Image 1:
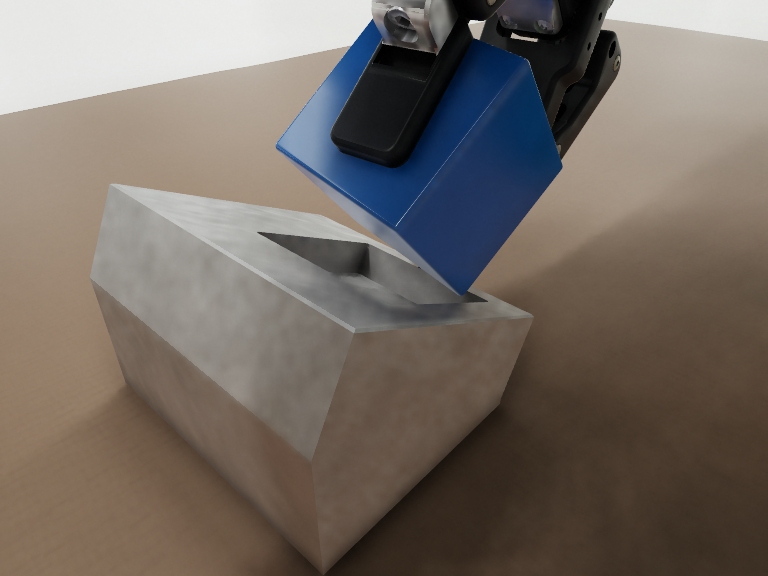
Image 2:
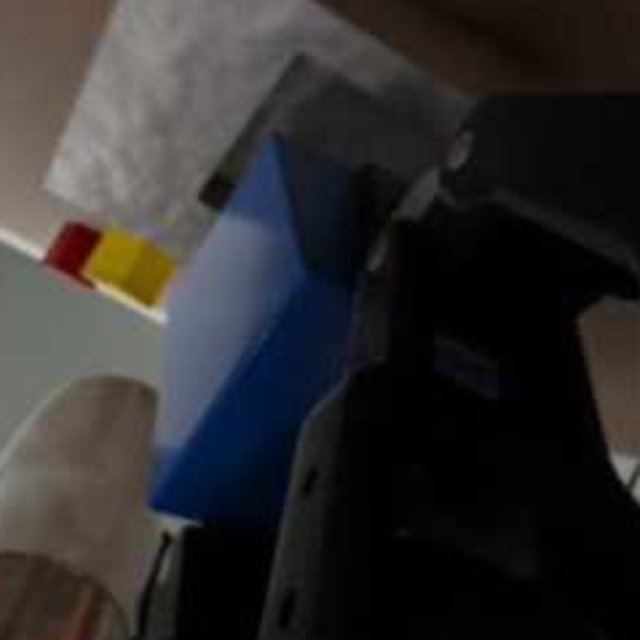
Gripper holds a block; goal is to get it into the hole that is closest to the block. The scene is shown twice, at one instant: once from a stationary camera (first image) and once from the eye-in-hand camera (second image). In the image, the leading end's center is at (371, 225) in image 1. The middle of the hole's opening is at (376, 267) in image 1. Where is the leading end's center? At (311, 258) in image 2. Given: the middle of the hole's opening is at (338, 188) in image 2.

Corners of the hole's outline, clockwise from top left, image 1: (254, 231), (368, 243), (490, 301), (389, 305)
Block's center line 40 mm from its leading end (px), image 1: (459, 113)
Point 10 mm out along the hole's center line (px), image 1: (386, 236)
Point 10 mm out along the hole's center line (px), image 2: (332, 218)
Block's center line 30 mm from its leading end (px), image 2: (337, 354)
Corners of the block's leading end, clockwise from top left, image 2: (271, 125), (455, 215), (345, 367), (166, 303)
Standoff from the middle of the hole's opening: 13.1 mm
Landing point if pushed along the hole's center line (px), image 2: (320, 218)
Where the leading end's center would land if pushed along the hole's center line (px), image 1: (357, 269)
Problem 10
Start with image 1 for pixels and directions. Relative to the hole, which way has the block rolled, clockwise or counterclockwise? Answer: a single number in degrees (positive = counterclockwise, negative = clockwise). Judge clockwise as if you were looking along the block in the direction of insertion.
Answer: 0
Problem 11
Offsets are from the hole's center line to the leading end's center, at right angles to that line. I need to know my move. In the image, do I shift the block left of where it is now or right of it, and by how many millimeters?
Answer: Right of it, 5.2 mm
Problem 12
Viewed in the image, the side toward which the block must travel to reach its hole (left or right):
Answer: Right
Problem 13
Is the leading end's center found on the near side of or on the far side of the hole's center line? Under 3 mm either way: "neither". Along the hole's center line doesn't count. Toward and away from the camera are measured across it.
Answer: Near side
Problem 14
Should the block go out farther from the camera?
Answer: Yes
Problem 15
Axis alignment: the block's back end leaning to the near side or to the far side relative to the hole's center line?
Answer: Far side
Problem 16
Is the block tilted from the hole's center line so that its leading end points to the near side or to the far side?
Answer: Near side
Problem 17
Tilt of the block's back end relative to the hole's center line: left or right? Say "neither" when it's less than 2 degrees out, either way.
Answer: Right
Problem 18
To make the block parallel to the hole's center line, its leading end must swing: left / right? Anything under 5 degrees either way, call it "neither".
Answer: Right
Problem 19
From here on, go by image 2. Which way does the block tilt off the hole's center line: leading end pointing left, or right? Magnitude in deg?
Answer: Left, 16 degrees
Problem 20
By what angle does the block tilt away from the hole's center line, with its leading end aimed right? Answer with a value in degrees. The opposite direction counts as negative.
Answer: -16
